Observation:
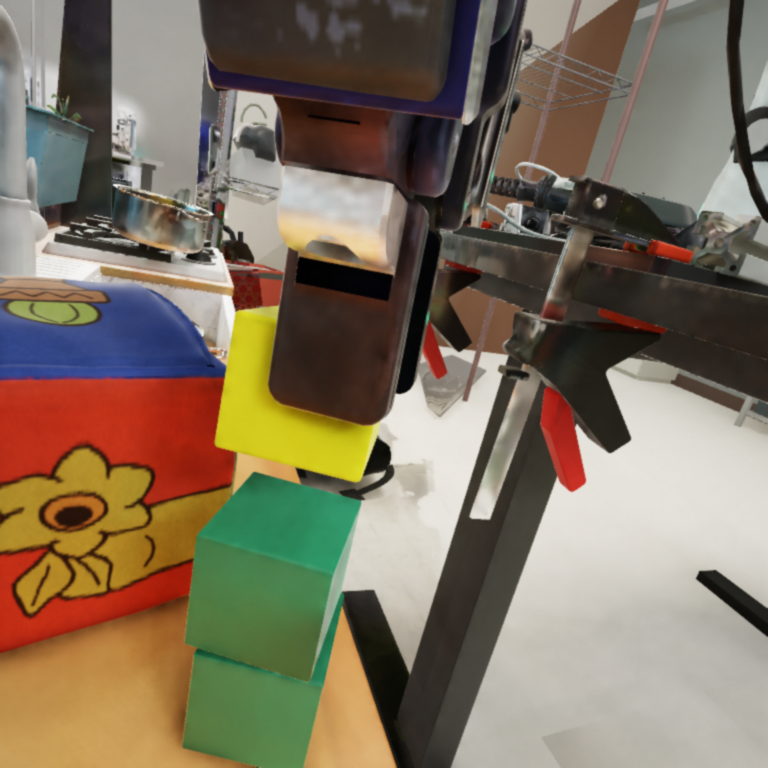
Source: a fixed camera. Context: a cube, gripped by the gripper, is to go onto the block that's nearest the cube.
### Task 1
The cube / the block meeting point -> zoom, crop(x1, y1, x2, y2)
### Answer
crop(160, 360, 440, 640)
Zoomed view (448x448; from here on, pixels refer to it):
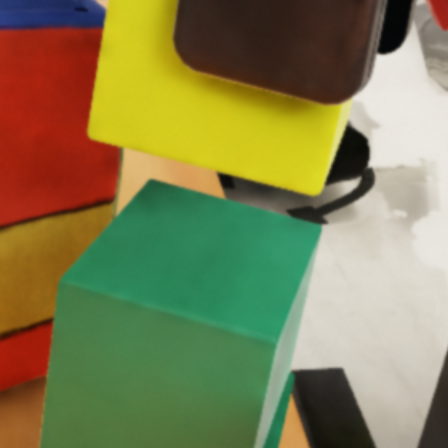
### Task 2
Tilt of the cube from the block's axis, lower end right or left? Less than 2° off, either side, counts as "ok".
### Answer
ok
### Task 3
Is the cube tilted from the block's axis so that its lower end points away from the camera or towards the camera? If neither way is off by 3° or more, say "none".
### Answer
Towards
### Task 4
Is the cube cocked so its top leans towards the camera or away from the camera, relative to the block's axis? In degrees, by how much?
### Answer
5.3° away
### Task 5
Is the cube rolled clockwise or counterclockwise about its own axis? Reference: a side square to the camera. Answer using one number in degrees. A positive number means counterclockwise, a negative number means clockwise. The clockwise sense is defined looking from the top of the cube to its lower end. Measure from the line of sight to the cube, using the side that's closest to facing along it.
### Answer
-10.6
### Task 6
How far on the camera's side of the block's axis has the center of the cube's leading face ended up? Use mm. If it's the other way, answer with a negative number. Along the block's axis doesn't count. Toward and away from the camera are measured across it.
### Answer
-0.7
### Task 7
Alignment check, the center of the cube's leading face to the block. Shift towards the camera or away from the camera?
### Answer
Towards
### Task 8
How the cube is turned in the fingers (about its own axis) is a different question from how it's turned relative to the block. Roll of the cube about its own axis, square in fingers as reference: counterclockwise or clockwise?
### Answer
Counterclockwise
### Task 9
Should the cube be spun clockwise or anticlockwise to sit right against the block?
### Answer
clockwise
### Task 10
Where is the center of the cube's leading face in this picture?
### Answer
(231, 132)
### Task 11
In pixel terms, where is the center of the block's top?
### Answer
(205, 247)
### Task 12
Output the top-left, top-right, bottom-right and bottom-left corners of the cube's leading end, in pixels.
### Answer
(83, 140), (165, 80), (346, 126), (318, 201)
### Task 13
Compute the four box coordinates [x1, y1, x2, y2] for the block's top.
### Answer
[55, 174, 324, 343]
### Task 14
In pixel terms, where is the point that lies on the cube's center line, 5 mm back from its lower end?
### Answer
(238, 98)
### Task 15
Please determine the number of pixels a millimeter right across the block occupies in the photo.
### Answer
7.1
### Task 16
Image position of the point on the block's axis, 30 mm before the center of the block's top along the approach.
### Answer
(241, 53)
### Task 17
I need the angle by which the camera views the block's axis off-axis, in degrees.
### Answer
56.0
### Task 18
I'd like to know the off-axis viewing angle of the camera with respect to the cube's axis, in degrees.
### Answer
69.3
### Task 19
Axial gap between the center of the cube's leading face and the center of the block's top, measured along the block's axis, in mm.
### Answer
18.2 mm
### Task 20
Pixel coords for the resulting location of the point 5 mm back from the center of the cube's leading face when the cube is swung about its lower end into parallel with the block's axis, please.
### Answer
(237, 99)
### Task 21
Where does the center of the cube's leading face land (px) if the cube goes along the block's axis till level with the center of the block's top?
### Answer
(210, 245)
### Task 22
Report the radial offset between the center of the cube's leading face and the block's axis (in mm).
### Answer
0.9
